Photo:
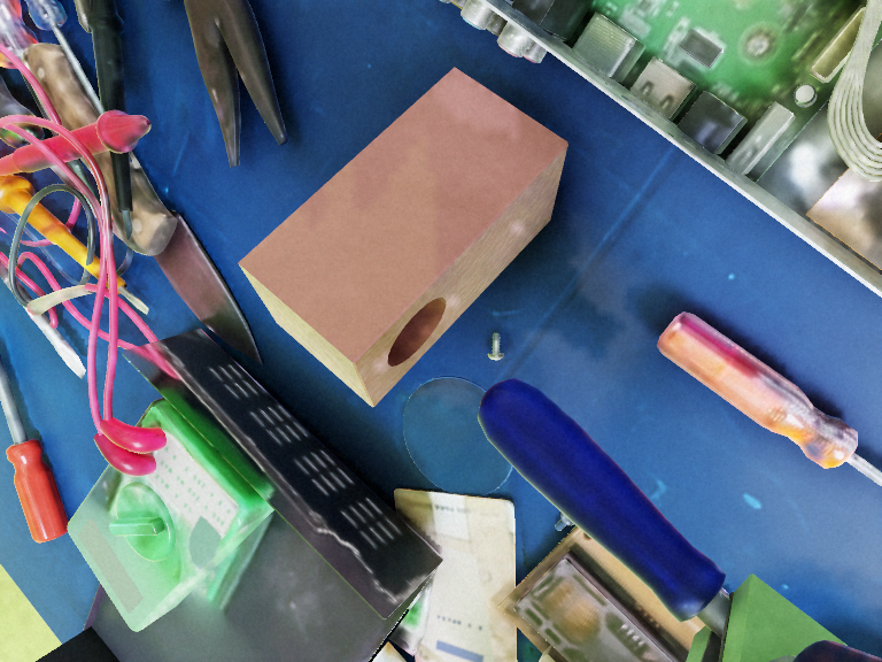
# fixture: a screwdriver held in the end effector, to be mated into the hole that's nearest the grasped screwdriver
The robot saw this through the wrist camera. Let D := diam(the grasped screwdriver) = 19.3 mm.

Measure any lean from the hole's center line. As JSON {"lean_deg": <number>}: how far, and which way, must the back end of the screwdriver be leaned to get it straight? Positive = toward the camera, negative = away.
{"lean_deg": -7}
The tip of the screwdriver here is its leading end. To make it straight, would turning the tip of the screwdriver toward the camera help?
Yes
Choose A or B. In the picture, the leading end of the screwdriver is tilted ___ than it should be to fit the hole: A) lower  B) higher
B
